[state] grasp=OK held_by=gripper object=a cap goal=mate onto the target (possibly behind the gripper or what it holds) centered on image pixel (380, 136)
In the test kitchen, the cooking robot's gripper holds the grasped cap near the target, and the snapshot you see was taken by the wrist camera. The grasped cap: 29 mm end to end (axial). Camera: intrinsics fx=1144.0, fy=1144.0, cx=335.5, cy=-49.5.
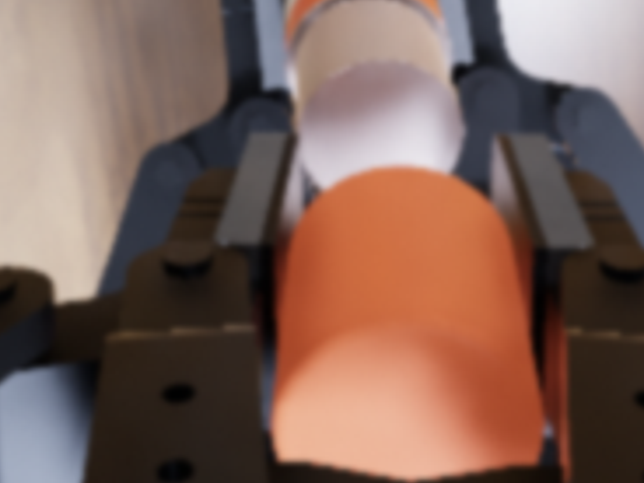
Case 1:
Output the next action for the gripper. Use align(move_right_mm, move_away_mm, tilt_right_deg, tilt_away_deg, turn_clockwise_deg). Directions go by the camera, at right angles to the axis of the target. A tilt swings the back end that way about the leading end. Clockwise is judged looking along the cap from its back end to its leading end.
align(0.1, -2.2, 4, 1, 0)
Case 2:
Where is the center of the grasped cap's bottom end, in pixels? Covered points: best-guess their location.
(400, 264)
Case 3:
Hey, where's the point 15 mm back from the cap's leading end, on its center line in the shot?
(403, 345)
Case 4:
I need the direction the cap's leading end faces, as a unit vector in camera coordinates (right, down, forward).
[0.03, -0.32, 0.95]
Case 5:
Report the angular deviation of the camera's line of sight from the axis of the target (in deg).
29°
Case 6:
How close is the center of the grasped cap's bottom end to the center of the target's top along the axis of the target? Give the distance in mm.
27.8 mm
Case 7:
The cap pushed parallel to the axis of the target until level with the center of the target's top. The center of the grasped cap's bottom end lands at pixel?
(382, 149)
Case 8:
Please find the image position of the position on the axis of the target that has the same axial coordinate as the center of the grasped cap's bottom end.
(399, 248)
